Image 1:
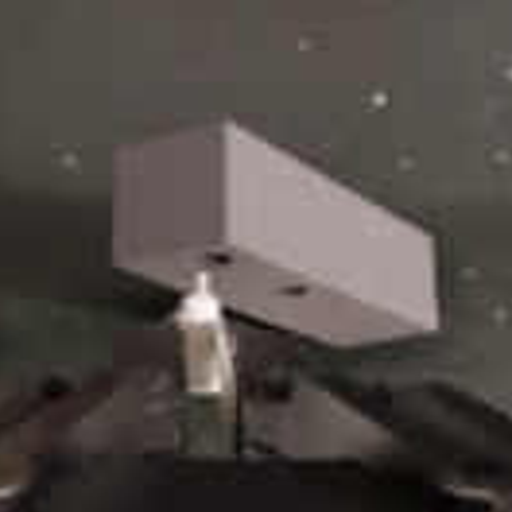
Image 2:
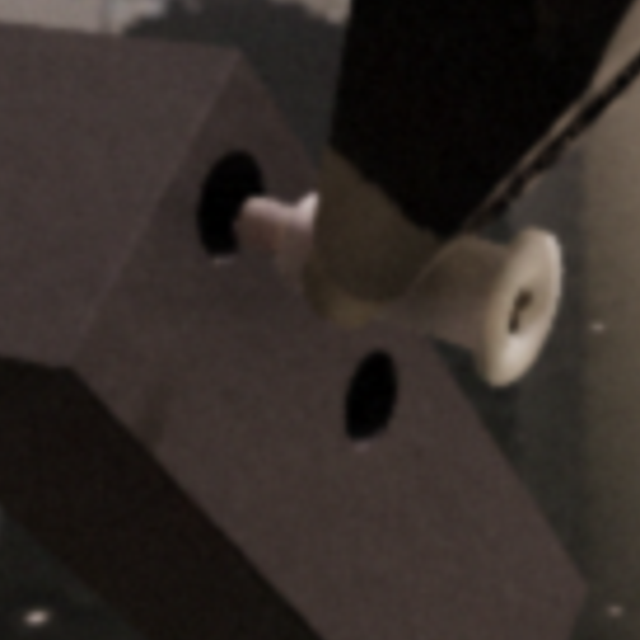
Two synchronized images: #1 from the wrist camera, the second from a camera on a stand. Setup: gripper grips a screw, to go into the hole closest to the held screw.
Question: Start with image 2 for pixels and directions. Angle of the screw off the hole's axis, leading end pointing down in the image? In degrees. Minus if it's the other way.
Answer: -8

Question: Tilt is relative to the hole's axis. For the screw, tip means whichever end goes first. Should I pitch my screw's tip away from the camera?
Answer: Yes.
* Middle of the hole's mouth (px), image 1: [210, 259]
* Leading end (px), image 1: [199, 272]
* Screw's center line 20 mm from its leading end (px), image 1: [198, 374]
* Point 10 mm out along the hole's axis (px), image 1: [209, 308]
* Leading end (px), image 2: [245, 219]
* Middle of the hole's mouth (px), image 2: [231, 206]
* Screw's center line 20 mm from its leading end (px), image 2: [483, 296]
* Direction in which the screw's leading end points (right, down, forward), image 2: [-0.90, -0.25, 0.35]
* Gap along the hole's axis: 2.7 mm
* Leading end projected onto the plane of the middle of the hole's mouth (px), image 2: [214, 214]
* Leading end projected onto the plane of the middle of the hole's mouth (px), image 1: [199, 259]
